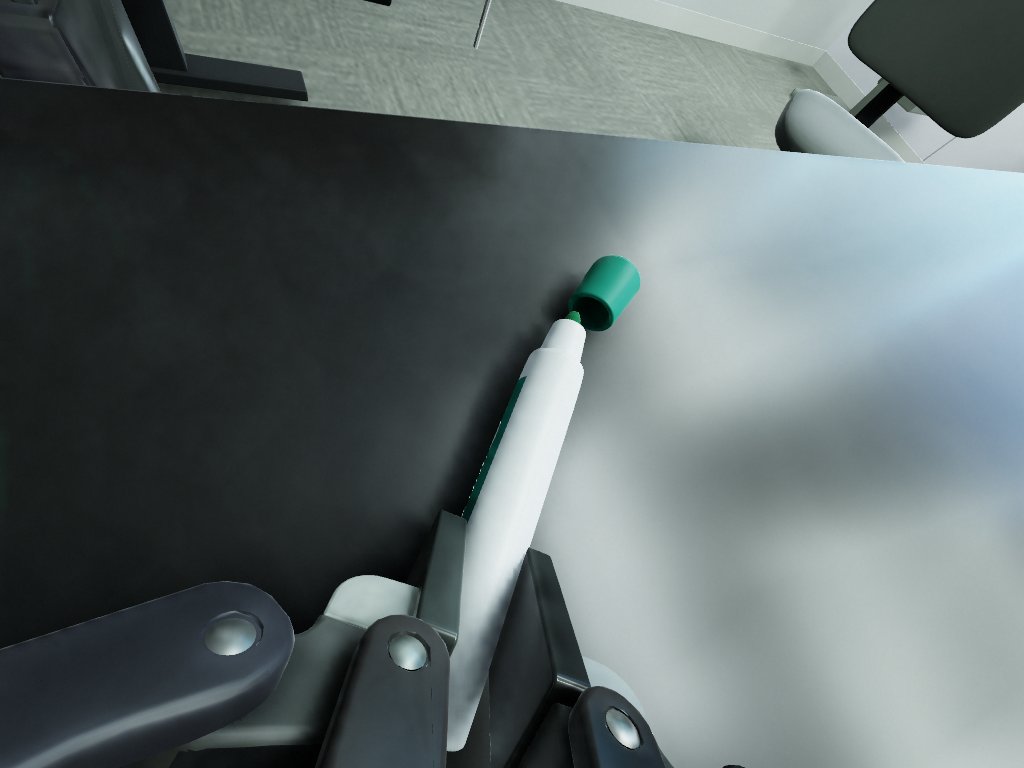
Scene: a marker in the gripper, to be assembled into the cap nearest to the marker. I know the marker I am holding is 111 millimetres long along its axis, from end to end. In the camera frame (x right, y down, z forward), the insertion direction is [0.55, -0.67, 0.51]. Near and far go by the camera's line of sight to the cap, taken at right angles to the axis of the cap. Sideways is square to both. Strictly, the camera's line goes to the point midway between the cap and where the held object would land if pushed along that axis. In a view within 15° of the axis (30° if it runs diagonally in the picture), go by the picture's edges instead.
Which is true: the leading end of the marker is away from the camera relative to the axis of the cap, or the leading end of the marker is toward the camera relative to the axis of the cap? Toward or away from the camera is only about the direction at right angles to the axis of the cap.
toward
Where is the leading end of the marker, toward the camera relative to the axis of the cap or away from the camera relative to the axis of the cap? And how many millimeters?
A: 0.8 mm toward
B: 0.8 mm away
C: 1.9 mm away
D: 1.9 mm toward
D
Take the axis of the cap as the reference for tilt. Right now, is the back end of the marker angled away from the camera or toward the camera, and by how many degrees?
Away from the camera, 3 degrees
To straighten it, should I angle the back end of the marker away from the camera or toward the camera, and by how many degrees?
Toward the camera, 3 degrees
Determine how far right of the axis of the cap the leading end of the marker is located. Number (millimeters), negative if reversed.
-3.7
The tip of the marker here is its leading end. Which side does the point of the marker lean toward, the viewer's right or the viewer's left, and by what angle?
The viewer's left, 15°
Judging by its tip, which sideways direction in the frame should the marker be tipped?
Right
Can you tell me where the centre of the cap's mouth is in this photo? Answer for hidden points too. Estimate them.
[590, 313]
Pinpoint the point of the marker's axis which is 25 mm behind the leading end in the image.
[552, 375]
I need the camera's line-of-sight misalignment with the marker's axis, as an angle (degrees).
50
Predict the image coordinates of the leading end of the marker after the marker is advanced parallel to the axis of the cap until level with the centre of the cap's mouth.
[583, 303]
